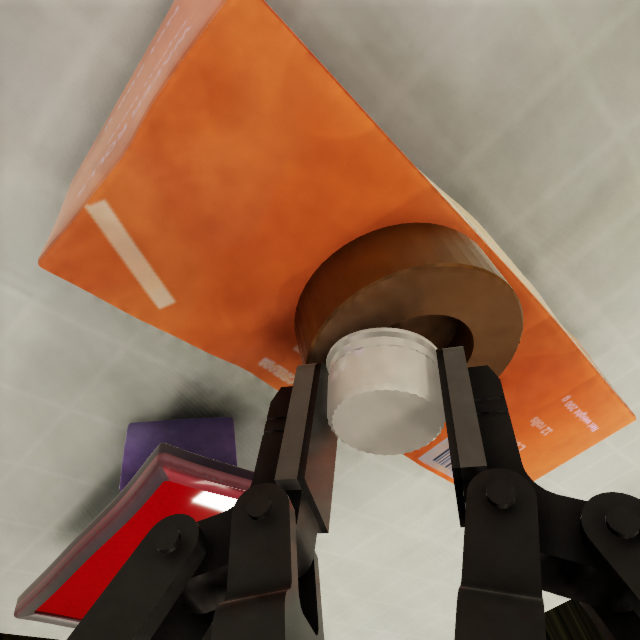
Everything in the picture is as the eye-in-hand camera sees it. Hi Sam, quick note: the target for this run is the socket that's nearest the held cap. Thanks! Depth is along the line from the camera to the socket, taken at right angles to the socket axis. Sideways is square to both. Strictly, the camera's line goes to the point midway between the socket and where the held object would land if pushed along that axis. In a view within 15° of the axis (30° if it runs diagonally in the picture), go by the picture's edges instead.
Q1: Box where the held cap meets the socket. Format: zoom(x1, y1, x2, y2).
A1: zoom(210, 130, 590, 510)
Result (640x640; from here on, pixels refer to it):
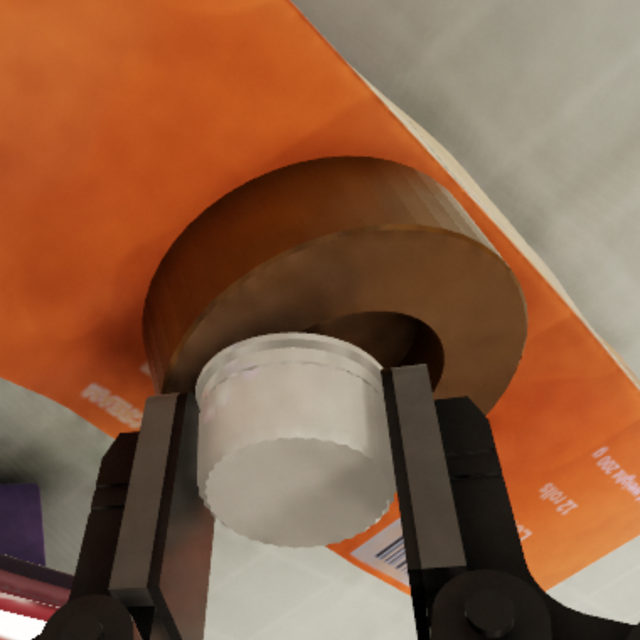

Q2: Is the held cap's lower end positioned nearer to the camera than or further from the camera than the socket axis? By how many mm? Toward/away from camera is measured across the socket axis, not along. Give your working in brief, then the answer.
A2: Leading end at (292, 400), socket at (347, 384)
Gap along the axis ≈ 4.9 mm
Pushed straight in, it lands at (284, 379)
Its miss has a component of 29.1 px nearer to the camera
Scale that way ≈ 3.97 px/mm
Offset = 29.1 / 3.97 = 7.3 mm
=> nearer, 7.3 mm

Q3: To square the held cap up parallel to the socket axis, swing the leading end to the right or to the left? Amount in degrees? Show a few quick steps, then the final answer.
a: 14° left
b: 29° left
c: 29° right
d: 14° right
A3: Leading end at (292, 400)
10 mm back along its center line: (293, 447)
If it were straight, that would be at (311, 446)
The difference has a component of 16.6 px to the left
At about 6.53 px/mm, that's 16.6 / 6.53 = 2.5 mm
Its tail end leans asin(2.5 / 10) = 14° that way, so its leading end points to the right
=> a

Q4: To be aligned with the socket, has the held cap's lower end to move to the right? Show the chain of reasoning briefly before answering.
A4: Leading end at (292, 400), socket at (347, 384)
Gap along the axis ≈ 4.9 mm
Pushed straight in, it lands at (284, 379)
Its miss has a component of 56.1 px to the left
Scale that way ≈ 5.98 px/mm
Offset = 56.1 / 5.98 = 9.4 mm
=> yes

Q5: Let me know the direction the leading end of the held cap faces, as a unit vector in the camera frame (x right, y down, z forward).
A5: [0.08, -0.65, 0.75]

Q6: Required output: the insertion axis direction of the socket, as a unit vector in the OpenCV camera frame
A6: [-0.19, -0.64, 0.75]

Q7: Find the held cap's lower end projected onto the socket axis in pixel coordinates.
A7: (357, 404)
